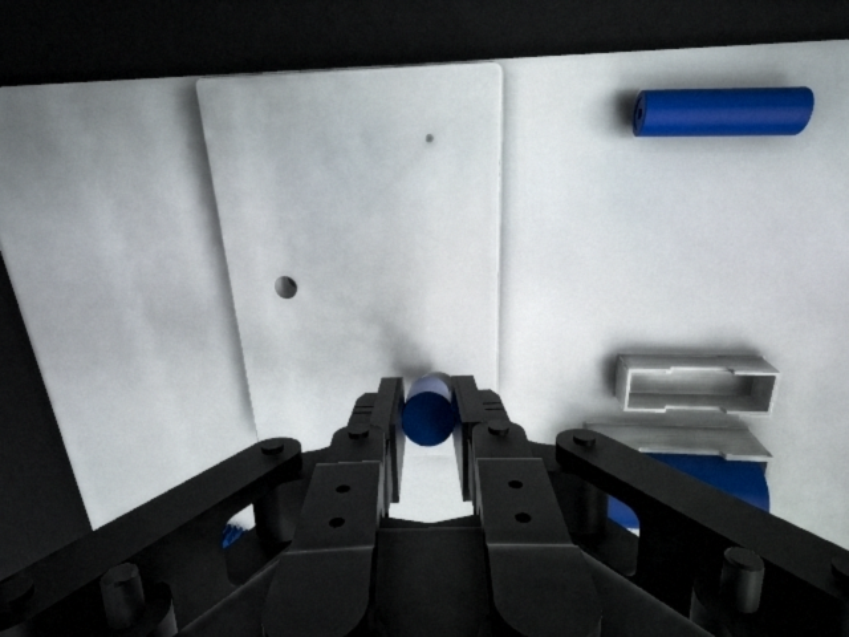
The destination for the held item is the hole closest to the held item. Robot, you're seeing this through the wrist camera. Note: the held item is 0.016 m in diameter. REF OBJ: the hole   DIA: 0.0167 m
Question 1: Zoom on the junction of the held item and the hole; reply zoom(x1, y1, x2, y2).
zoom(280, 300, 520, 540)
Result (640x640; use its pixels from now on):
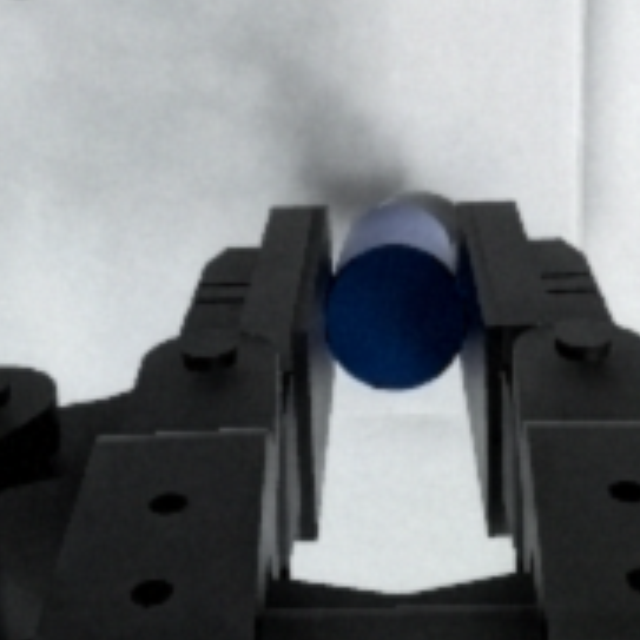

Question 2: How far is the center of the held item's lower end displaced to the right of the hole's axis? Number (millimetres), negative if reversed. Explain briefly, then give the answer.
Leading end at (397, 257), hole at (419, 242)
Gap along the axis ≈ 8.1 mm
Pushed straight in, it lands at (402, 231)
Its miss has a component of 18.5 px to the left
Scale that way ≈ 6.57 px/mm
Offset = 18.5 / 6.57 = 2.8 mm
=> -2.8

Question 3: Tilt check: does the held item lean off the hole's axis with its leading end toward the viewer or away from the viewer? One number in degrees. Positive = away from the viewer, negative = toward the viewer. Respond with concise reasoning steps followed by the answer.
Leading end at (397, 257)
30 mm back along its center line: (396, 290)
If it were straight, that would be at (371, 374)
The difference has a component of 77.9 px toward the viewer
At about 6.91 px/mm, that's 77.9 / 6.91 = 11.3 mm
Its rear end leans asin(11.3 / 30) = 22° that way, so its leading end points away from the viewer
=> 22
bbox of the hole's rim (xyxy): [364, 193, 474, 290]
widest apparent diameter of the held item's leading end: 110 px
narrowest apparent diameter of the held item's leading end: 109 px
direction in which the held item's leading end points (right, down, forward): [0.01, 0.03, 1.00]
